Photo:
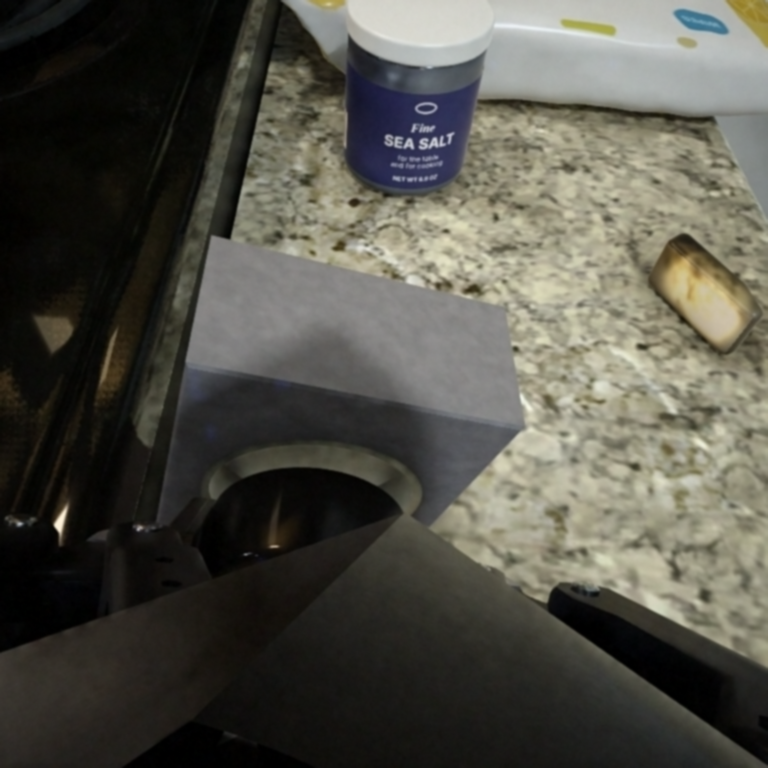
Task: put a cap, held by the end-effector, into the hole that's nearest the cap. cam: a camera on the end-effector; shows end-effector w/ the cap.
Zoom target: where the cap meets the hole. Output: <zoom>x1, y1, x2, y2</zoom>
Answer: <zoom>130, 210, 560, 640</zoom>
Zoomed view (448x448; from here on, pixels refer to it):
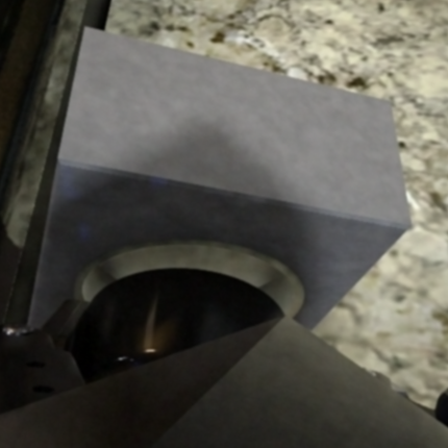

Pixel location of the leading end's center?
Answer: [188, 328]

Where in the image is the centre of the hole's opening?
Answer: [189, 298]

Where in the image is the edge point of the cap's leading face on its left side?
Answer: [86, 321]

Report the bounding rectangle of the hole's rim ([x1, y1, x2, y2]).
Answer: [82, 244, 294, 341]

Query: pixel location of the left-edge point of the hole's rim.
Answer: [82, 294]

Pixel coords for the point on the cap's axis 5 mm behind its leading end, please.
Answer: [186, 348]

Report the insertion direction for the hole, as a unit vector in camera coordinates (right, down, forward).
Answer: [-0.02, -0.80, 0.60]

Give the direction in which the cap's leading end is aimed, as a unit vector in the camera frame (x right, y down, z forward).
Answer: [0.01, -0.70, 0.71]

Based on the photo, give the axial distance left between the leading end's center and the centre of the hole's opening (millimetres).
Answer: 9.2 mm

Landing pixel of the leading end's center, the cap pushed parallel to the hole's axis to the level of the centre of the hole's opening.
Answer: [189, 292]

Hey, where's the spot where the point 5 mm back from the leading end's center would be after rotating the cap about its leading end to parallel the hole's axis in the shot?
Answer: [187, 349]

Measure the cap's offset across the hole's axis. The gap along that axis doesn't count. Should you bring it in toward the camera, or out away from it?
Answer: Out away from it

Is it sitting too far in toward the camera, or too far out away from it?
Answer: Too far in toward the camera

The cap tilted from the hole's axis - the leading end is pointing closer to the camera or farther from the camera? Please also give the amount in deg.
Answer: farther, 9 degrees

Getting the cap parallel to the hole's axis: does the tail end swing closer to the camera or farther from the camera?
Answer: farther

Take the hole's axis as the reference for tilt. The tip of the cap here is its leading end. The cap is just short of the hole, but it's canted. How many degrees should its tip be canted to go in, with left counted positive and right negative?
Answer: +3°

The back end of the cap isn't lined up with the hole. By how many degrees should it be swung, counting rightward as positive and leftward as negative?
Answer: +3°
